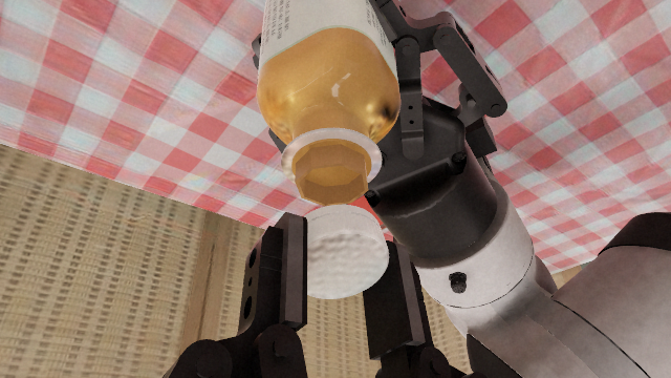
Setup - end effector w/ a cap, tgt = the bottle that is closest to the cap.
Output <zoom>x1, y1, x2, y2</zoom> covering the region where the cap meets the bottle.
<zoom>240, 140, 410, 310</zoom>
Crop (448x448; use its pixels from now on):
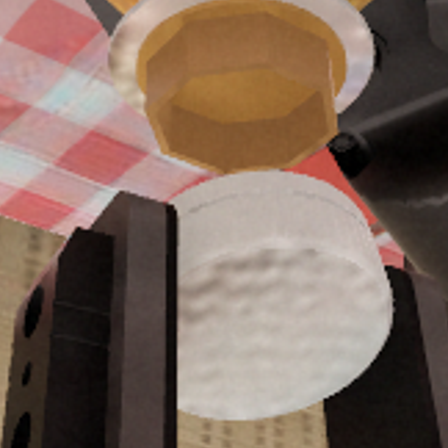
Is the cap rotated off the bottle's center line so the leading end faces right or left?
Left
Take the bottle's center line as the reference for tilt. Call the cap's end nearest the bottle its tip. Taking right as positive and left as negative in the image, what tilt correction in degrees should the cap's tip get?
9°
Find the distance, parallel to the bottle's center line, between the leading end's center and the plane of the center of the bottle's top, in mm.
25 mm
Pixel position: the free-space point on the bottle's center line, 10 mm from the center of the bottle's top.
(244, 178)
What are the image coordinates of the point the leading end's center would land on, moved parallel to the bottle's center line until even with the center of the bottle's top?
(243, 124)
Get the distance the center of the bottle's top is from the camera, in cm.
16.2 cm
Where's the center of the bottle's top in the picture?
(243, 123)
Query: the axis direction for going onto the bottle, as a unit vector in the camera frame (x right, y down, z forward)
[-0.03, -0.82, 0.58]
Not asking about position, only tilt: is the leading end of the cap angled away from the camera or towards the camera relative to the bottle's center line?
Away
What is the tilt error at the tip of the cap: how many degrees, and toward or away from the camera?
16° away from the camera
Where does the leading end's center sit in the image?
(247, 267)
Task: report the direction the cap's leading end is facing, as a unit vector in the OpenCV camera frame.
[-0.17, -0.61, 0.77]
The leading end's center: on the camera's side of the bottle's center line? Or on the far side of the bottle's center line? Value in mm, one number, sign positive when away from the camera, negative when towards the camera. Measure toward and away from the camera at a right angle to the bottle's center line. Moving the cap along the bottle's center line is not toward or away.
0
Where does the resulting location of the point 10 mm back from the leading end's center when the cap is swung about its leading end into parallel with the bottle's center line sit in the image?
(249, 333)
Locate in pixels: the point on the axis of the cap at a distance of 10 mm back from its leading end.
(260, 320)
